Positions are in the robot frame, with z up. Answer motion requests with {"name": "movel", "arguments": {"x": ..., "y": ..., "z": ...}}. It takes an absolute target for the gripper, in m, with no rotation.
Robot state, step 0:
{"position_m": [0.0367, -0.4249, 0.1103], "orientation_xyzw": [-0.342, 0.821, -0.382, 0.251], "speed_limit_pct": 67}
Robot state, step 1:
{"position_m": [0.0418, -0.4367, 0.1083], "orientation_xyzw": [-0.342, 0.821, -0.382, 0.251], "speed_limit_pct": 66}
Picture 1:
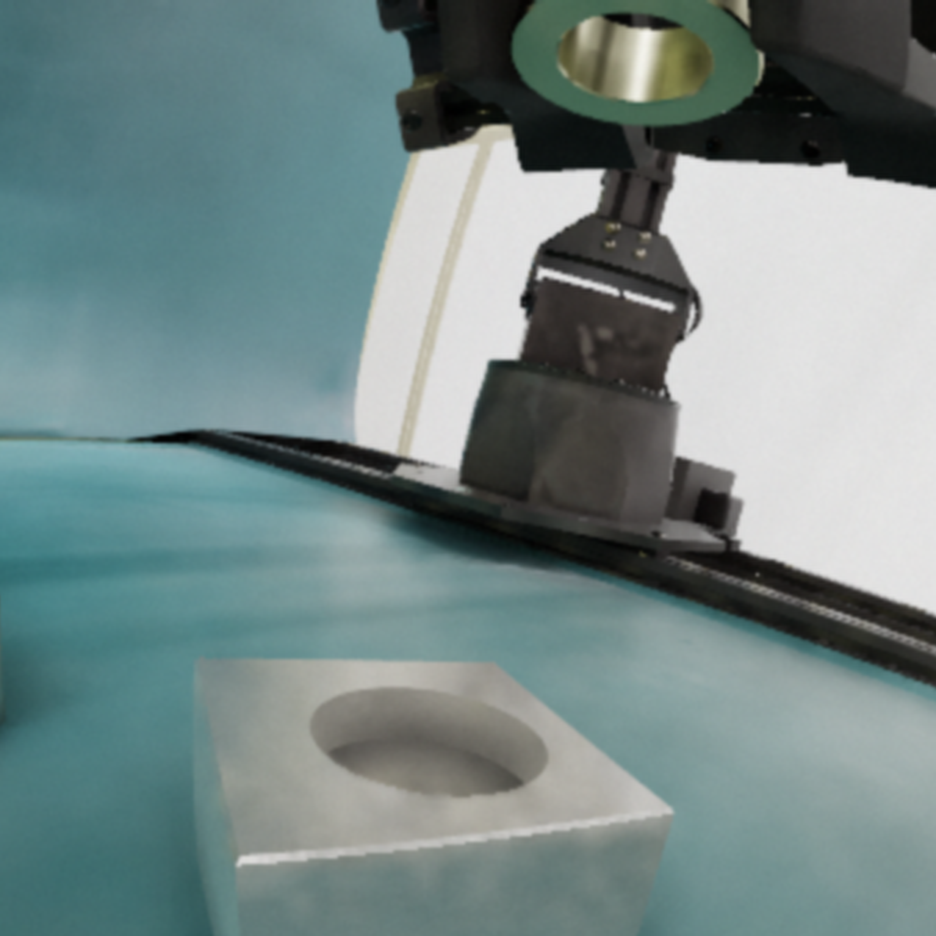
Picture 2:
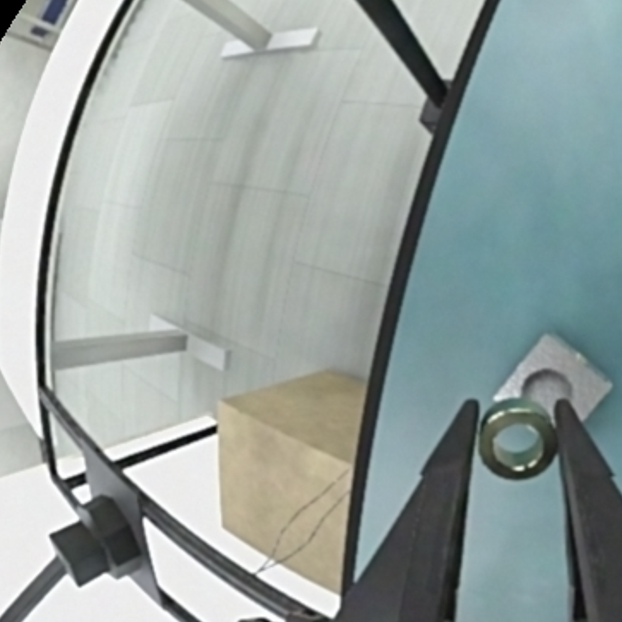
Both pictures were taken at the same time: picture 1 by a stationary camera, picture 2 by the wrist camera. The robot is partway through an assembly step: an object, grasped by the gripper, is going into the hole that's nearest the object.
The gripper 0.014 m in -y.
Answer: {"name": "movel", "arguments": {"x": 0.0418, "y": -0.4507, "z": 0.1083}}
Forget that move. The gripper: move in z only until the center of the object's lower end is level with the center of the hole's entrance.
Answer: {"name": "movel", "arguments": {"x": 0.0418, "y": -0.4367, "z": 0.0340}}
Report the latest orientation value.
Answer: [-0.342, 0.821, -0.382, 0.251]
